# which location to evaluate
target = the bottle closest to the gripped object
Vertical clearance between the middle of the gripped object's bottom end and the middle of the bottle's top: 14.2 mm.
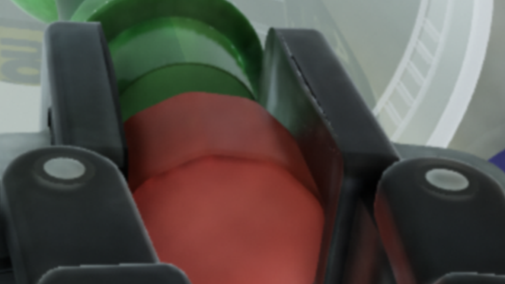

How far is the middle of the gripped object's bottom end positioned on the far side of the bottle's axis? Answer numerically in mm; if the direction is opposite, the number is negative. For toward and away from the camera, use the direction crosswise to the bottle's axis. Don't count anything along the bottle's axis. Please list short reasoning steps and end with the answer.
Leading end at (197, 181), bottle at (182, 135)
Gap along the axis ≈ 14.2 mm
Pushed straight on, it lands at (178, 121)
Its miss has a component of 14.3 px closer to the camera
Scale that way ≈ 6.89 px/mm
Offset = 14.3 / 6.89 = 2.1 mm
So: -2.1
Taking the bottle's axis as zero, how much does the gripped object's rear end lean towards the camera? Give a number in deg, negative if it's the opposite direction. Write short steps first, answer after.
If it were straight, the gripped object would be seen about 33° from end-on
It's seen about 32° from end-on
Its rear end leans 33 - 32 = 1° closer to the camera, so its leading end points farther from the camera
So: +1
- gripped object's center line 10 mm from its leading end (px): (212, 227)
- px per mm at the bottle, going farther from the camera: 6.9
